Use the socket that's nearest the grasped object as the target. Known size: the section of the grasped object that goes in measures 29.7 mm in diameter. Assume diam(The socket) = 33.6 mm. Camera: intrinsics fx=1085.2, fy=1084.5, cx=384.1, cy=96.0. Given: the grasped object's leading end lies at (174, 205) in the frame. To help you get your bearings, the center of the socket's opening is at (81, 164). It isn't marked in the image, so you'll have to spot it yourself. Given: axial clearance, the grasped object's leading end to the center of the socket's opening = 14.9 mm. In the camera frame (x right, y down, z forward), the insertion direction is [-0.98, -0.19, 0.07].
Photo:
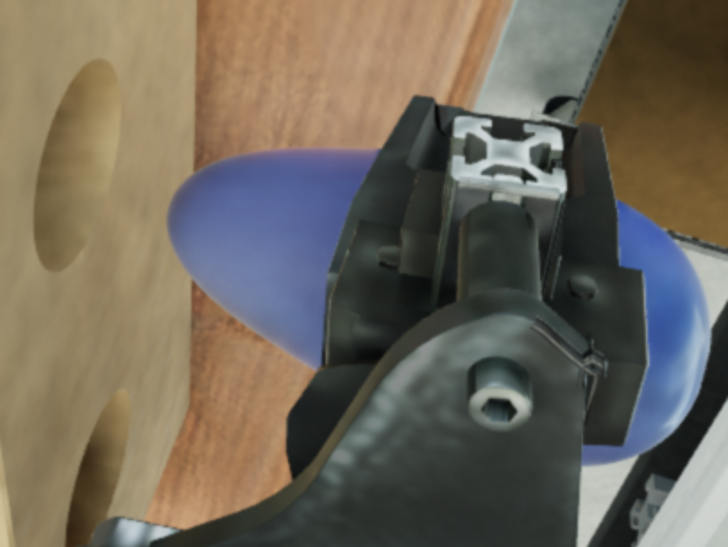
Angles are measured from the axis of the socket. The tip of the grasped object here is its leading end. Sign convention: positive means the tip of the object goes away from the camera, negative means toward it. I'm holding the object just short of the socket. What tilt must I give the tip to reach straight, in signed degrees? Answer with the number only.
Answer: -14
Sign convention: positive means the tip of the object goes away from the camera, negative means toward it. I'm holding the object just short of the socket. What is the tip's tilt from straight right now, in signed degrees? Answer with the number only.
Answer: 14
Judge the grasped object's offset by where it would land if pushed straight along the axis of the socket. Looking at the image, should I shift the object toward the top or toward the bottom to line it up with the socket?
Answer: Shift it toward the top of the image.
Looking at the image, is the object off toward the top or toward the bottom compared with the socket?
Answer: It's off toward the bottom of the image.
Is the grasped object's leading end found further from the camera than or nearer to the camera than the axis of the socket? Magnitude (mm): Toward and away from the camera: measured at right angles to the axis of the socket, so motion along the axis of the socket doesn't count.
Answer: 2.6 mm further
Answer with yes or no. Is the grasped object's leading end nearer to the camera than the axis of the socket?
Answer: No
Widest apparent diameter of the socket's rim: 220 px
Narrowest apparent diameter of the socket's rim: 73 px
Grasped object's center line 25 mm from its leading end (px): (320, 250)
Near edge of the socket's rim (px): (41, 155)
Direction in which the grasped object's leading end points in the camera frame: [-0.92, -0.23, 0.31]
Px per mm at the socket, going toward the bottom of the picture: 6.6
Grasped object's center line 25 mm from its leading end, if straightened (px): (332, 237)
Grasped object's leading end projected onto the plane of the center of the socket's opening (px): (81, 186)
